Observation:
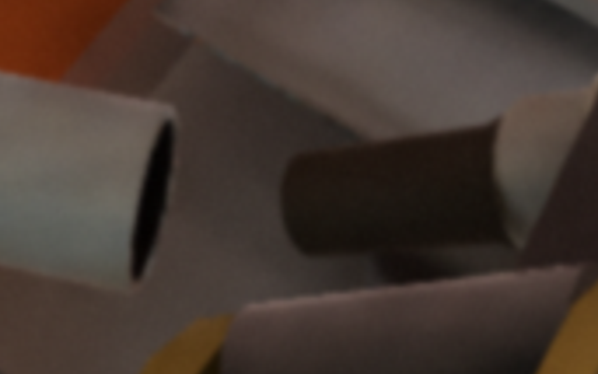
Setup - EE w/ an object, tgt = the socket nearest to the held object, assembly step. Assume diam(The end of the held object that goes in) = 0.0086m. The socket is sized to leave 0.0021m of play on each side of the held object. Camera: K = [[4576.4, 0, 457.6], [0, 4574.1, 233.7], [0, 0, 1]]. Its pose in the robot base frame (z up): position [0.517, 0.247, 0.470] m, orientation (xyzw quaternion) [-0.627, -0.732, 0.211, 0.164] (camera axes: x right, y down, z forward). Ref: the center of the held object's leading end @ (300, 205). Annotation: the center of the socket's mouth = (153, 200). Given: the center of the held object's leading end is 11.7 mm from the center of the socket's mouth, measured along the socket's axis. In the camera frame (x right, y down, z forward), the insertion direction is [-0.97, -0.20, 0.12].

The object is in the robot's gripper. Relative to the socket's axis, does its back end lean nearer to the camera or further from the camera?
Nearer
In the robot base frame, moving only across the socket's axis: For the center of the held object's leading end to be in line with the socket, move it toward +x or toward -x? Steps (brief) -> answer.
Move toward the bottom of the picture ≈ 1.9 mm, along [0.86, -0.08, -0.50]
Move further from the camera ≈ 1.6 mm, along [-0.50, 0.01, -0.87]
x: 1.9 × 0.86 + 1.6 × -0.5 = 0.8 mm
Answer: +x
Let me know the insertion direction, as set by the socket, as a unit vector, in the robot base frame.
[-0.07, -1.00, 0.03]
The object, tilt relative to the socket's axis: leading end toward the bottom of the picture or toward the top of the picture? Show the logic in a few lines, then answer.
Leading end at (300, 205)
20 mm back along its center line: (538, 179)
If it were straight, that would be at (552, 258)
The difference has a component of 73.9 px toward the top of the picture
At about 13.1 px/mm, that's 73.9 / 13.1 = 5.6 mm
Its back end leans asin(5.6 / 20) = 16° that way, so its leading end points toward the bottom of the picture
Answer: Down
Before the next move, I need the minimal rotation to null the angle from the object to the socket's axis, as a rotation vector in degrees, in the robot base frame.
[-23, 2, -6]
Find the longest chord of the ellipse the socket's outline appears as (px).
166 px
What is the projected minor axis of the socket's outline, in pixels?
30 px
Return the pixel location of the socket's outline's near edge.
(138, 197)
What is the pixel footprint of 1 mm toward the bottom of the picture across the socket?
12.8
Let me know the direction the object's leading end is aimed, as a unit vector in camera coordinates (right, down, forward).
[-0.91, 0.10, 0.39]
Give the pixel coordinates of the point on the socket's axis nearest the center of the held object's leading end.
(298, 231)
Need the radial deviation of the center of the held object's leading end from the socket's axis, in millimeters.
2.5 mm
